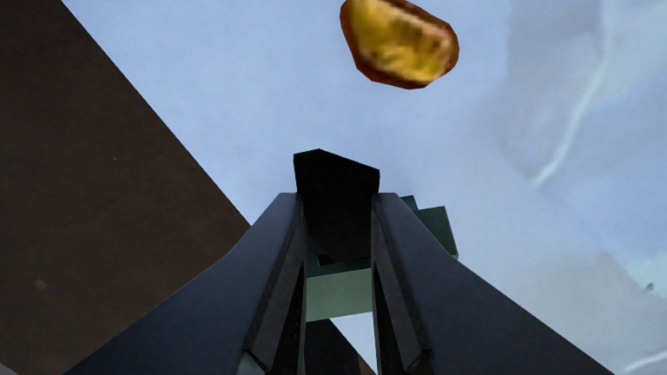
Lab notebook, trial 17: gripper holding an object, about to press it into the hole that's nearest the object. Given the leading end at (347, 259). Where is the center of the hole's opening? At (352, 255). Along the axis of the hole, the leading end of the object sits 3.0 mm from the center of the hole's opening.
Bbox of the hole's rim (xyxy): [317, 244, 388, 265]
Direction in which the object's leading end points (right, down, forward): [0.15, 0.63, 0.76]
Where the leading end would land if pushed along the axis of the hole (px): (348, 264)
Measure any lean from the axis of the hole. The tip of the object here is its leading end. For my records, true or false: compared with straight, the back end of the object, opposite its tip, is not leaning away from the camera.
False
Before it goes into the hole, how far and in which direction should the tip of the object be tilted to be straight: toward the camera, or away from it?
8° away from the camera
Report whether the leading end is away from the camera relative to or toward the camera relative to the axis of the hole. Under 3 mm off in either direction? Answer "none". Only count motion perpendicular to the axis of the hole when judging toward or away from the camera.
none
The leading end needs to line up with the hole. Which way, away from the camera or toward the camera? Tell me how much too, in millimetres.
Away, 2.4 mm
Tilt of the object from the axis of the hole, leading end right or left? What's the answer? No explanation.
Right
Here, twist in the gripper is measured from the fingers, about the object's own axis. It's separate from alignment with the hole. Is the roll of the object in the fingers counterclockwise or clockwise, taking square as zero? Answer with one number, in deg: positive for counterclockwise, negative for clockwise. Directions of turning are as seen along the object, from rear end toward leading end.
0
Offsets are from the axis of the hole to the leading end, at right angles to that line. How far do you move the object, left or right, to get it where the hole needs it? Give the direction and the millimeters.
1.3 mm right
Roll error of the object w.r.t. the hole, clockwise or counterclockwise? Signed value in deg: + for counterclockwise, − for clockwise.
-7
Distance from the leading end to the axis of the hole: 2.7 mm
